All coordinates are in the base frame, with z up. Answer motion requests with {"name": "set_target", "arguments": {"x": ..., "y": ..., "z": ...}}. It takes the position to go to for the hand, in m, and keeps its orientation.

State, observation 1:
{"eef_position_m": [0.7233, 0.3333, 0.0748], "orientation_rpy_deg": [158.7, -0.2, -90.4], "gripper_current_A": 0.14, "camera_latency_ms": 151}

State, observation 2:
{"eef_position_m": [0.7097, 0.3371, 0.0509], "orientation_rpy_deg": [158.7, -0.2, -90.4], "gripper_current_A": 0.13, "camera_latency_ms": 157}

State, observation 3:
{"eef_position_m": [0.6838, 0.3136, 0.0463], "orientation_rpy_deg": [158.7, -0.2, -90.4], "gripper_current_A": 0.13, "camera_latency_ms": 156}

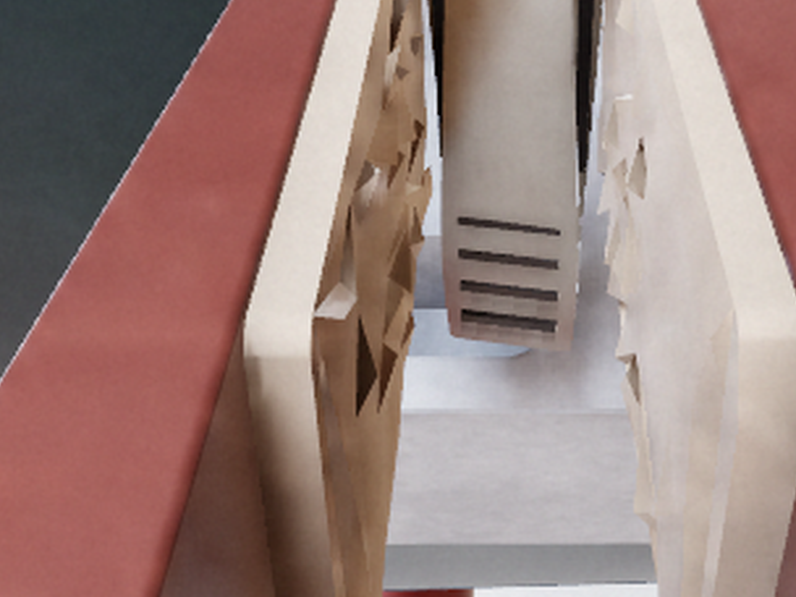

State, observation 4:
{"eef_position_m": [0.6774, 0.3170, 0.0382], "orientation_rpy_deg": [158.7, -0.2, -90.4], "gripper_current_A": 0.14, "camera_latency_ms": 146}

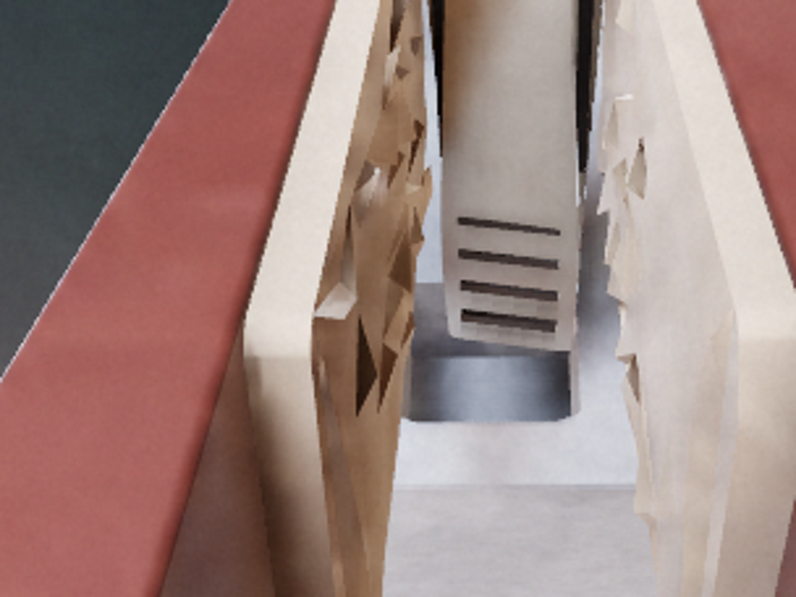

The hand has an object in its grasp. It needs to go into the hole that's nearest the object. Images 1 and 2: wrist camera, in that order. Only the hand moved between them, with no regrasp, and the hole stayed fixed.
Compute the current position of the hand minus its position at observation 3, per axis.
[-0.0064, 0.0034, -0.0081]
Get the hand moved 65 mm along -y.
{"name": "set_target", "arguments": {"x": 0.6774, "y": 0.2520, "z": 0.0382}}
